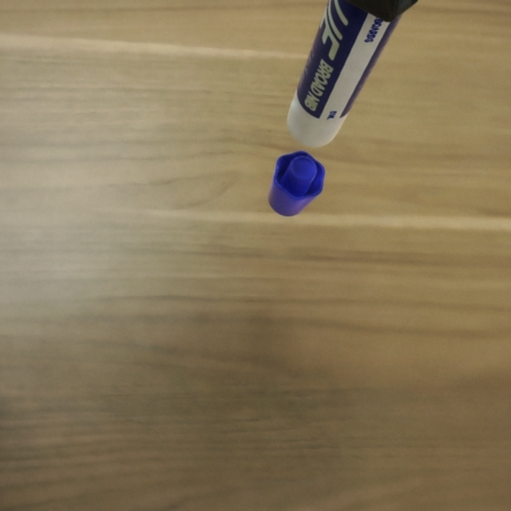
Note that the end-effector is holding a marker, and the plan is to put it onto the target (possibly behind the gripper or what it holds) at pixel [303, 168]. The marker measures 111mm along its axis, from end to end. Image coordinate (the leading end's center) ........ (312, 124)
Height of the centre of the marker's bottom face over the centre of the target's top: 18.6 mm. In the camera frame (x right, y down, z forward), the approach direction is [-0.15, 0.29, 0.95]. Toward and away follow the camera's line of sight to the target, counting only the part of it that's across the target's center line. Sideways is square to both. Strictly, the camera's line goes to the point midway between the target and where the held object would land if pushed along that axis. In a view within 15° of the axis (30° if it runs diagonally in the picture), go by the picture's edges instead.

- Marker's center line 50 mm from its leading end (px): (358, 21)
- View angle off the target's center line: 29 degrees
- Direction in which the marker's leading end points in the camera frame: [-0.14, 0.29, 0.95]
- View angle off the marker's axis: 33 degrees
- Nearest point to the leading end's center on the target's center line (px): (316, 143)
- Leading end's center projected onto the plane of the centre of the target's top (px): (299, 150)
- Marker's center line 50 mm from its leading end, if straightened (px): (362, 23)
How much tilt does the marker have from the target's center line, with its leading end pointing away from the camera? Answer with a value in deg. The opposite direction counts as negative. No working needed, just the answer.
0
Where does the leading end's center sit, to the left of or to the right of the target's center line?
Left
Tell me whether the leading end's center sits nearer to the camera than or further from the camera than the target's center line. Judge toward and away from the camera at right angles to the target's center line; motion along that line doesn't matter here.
Further
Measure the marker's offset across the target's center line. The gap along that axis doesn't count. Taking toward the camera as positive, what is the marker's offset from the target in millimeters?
-6 mm
